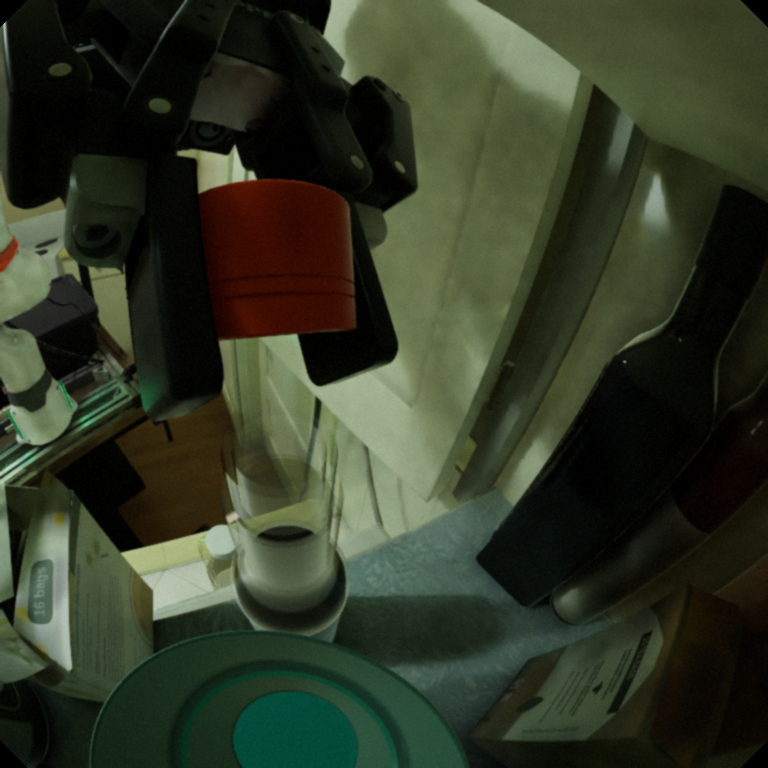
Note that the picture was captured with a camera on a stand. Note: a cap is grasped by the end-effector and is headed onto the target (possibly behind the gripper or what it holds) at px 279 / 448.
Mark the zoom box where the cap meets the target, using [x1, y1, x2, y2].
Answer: [30, 100, 430, 500]
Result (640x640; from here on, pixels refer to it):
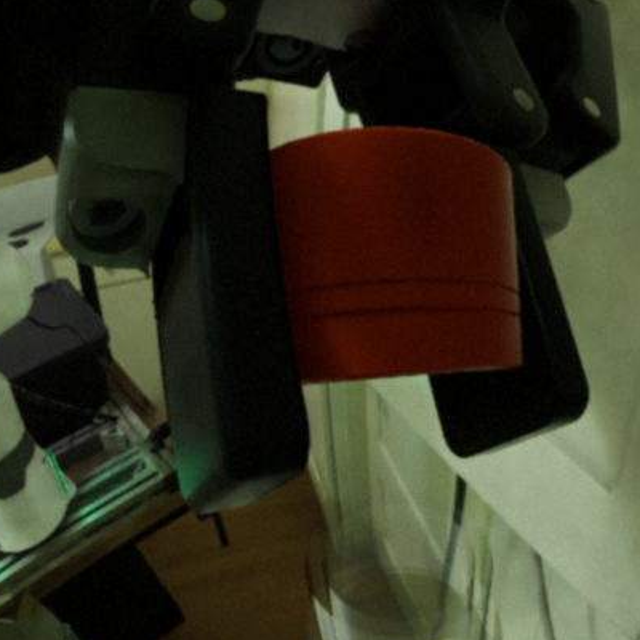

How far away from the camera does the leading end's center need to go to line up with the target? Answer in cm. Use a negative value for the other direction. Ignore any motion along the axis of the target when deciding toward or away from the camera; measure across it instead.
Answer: -0.23

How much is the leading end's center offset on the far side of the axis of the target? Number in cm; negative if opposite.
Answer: 0.23

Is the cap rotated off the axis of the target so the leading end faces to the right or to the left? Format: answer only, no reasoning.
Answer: right

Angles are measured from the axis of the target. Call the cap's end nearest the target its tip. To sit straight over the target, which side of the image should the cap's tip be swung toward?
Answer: Left

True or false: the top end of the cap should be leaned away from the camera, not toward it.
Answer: False

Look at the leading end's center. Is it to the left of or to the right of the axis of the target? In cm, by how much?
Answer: left, 0.18 cm

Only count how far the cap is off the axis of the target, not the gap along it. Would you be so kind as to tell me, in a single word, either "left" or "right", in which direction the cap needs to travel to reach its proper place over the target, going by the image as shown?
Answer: right
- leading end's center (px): (378, 378)
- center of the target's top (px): (398, 557)
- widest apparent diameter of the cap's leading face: 288 px
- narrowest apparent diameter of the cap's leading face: 3 px
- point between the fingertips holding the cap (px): (401, 462)
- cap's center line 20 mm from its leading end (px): (372, 200)
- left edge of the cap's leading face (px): (239, 391)
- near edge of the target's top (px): (405, 637)
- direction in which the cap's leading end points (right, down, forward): [0.05, 0.99, 0.15]
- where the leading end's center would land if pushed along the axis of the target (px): (385, 544)
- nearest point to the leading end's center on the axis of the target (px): (395, 389)
